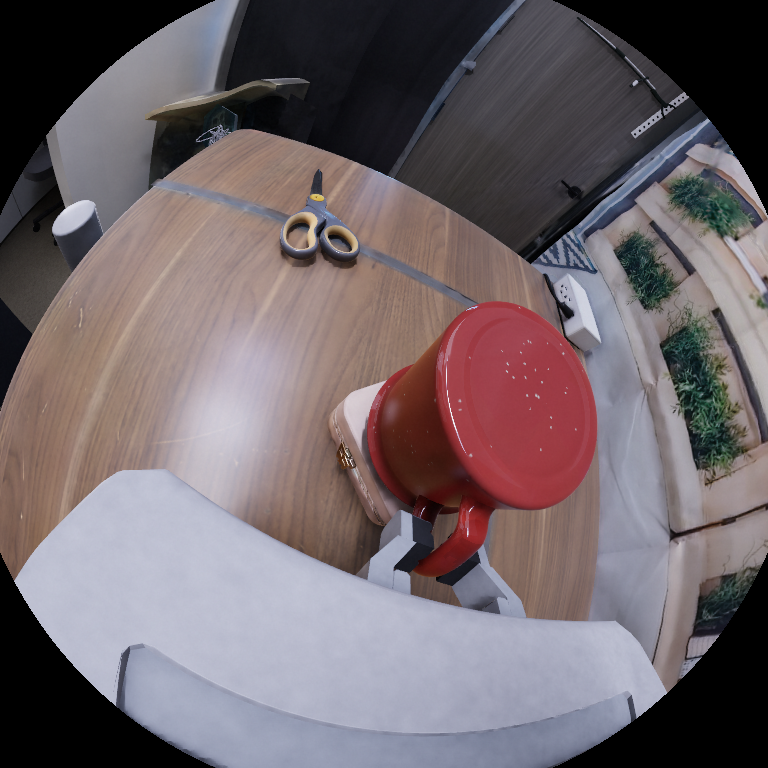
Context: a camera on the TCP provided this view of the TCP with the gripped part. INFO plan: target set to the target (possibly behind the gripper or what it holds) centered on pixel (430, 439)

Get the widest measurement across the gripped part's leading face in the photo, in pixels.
153

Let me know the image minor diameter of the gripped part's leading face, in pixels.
136

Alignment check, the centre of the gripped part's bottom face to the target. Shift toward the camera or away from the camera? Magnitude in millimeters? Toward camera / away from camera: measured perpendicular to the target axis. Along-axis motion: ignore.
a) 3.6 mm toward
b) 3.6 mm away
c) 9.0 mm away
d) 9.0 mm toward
c

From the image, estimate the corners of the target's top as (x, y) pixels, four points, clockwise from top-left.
x=348, y=400, x=446, y=365, x=493, y=466, x=406, y=528

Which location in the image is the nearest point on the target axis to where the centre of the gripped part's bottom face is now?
x=454, y=430

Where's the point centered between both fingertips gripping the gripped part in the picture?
x=432, y=534

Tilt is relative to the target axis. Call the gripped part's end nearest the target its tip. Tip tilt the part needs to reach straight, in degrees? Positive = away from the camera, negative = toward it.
-10°

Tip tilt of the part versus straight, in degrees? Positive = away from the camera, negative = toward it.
+10°

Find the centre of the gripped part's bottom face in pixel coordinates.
x=443, y=435

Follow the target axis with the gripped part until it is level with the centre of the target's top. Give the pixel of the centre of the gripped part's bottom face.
x=420, y=443

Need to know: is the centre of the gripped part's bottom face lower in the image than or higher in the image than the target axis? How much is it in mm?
0.5 mm lower
